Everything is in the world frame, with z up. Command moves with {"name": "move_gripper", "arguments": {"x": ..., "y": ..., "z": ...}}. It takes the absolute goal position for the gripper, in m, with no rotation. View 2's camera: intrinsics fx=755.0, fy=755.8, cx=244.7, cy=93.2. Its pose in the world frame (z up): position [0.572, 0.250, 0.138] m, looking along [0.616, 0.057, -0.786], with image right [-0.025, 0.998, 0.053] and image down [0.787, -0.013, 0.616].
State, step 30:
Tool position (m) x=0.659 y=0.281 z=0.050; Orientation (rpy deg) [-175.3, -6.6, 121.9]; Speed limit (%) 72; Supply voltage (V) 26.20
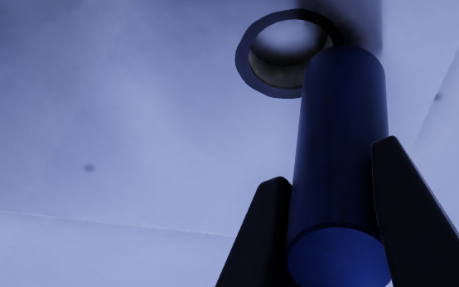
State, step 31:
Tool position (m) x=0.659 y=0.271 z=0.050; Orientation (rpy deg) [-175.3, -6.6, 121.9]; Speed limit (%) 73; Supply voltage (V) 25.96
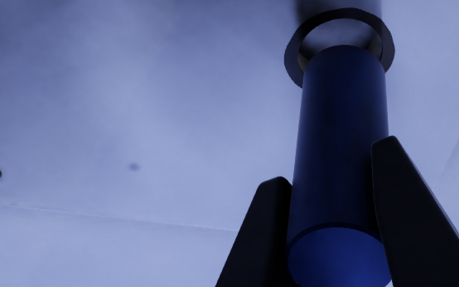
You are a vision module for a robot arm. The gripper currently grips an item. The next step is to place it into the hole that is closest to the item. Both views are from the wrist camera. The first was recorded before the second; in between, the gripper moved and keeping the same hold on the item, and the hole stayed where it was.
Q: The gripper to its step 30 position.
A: {"name": "move_gripper", "arguments": {"x": 0.659, "y": 0.281, "z": 0.050}}
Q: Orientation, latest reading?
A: [-175.3, -6.6, 121.9]
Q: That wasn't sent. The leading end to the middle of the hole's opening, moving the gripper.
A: {"name": "move_gripper", "arguments": {"x": 0.657, "y": 0.271, "z": 0.045}}
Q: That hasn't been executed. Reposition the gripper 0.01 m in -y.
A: {"name": "move_gripper", "arguments": {"x": 0.659, "y": 0.261, "z": 0.050}}
